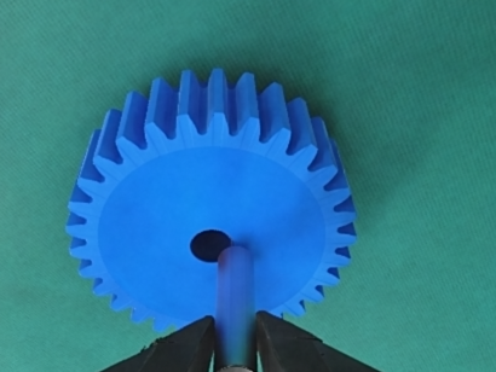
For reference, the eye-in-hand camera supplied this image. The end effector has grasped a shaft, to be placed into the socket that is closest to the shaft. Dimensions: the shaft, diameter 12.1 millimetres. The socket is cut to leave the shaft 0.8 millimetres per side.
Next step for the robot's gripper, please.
Swing the shaft's back end 5° away from the viewer, pivoting on its leading end. Shift the shaft 8 mm to the left and 3 mm toward the viewer. Then slide it straight in.
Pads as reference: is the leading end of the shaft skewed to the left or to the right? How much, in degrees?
0°
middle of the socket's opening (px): [211, 246]
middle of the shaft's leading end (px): [235, 260]
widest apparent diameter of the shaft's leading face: 36 px
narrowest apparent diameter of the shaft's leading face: 29 px
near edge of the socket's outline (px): [211, 230]
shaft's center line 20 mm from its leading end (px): [235, 298]
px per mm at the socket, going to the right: 3.0
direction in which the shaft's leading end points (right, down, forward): [0.03, -0.62, 0.79]
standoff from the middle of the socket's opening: 4 mm
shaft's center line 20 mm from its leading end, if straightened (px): [237, 302]
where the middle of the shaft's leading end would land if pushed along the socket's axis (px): [235, 252]
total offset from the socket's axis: 8 mm
